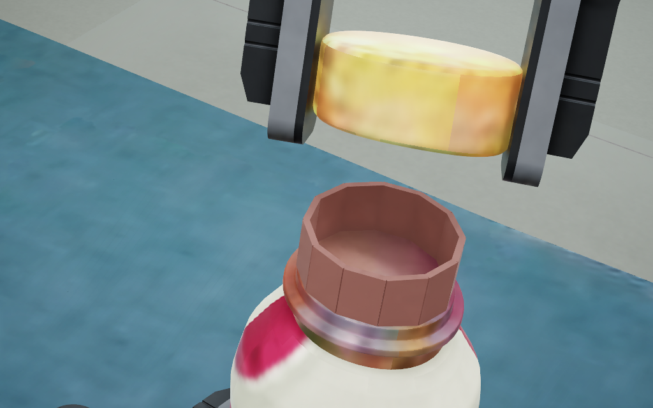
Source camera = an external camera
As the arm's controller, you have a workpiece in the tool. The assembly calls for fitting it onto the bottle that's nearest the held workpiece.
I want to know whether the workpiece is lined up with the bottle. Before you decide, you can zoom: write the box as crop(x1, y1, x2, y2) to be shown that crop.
crop(230, 0, 560, 330)
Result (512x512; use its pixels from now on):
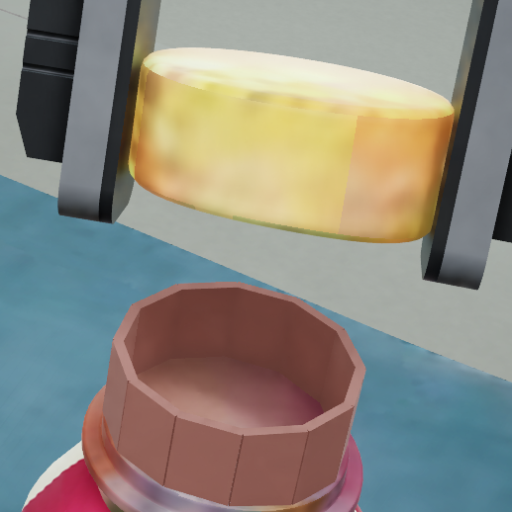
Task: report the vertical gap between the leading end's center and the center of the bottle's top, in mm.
22.4
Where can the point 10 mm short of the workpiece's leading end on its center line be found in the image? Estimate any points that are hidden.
(294, 126)
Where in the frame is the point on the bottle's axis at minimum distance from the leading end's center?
(265, 210)
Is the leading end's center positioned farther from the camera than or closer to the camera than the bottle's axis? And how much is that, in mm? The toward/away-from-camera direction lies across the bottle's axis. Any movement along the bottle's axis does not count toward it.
2.0 mm farther
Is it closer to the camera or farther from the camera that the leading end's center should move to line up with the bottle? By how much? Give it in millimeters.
2.0 mm closer
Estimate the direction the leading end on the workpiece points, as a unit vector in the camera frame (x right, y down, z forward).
[-0.14, 0.94, 0.30]
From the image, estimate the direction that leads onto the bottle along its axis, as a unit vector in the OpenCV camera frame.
[-0.11, 0.80, 0.58]
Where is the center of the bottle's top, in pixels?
(240, 353)
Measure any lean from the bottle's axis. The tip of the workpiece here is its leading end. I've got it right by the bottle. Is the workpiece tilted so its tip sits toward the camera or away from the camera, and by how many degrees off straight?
Tip toward the camera, 18.4°
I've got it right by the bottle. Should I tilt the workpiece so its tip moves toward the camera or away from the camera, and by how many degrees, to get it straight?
Tip away from the camera, 18.4°
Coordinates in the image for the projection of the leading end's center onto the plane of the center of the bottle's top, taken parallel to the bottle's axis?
(254, 347)
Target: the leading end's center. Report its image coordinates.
(281, 204)
